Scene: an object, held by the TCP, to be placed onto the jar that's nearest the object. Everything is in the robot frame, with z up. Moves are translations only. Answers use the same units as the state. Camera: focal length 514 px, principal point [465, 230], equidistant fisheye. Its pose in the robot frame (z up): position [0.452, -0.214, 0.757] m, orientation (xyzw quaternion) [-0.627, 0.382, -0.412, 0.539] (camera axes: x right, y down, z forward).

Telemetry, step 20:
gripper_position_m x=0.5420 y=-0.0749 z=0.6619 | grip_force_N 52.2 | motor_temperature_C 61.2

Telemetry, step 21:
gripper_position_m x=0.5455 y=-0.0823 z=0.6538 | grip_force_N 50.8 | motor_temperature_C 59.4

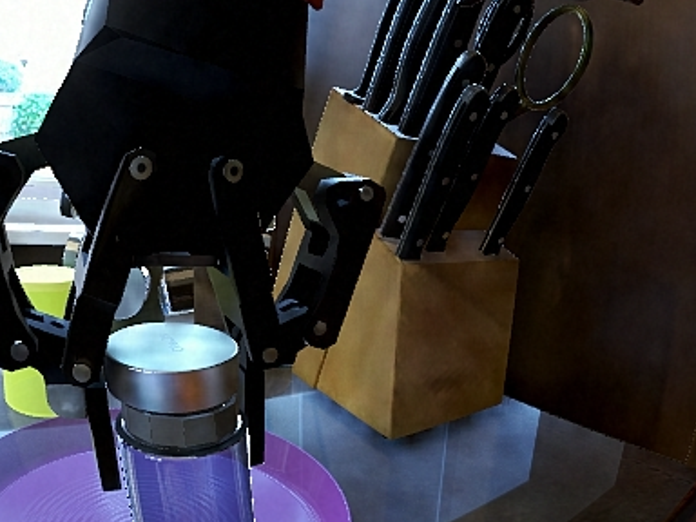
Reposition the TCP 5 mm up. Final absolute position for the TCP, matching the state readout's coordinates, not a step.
x=0.5455 y=-0.0823 z=0.6588
